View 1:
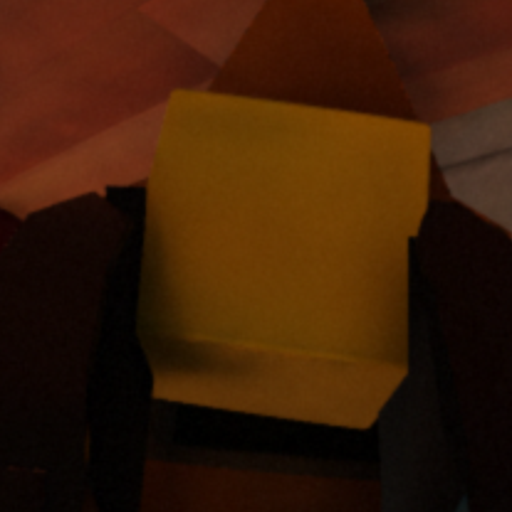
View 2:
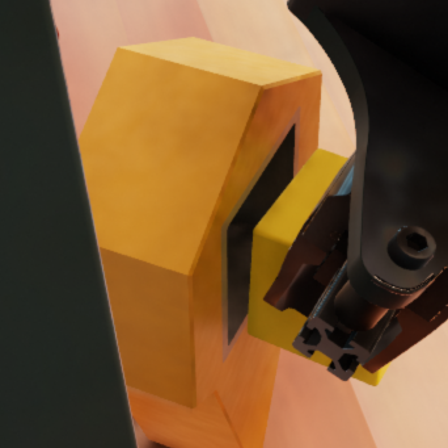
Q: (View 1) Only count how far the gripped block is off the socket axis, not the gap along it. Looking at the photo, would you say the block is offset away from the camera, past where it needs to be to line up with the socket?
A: Yes
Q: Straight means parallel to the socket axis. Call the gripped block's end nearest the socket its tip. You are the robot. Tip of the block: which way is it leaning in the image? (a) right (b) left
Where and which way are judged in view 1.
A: b
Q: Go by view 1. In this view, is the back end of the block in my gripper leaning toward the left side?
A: No
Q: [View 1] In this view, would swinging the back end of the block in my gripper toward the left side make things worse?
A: No
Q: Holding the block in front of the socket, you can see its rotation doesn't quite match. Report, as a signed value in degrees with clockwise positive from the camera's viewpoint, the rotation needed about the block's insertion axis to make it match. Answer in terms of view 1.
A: -2.8 degrees
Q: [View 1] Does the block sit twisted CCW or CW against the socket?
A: It sits twisted 2.8° CW.
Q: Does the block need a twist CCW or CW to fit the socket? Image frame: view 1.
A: It needs a 2.8° twist CCW.
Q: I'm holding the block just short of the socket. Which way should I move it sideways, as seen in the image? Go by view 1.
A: Right.
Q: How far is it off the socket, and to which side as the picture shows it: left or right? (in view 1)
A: 2 mm to the left
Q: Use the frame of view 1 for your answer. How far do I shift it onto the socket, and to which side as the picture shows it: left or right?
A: 2 mm to the right
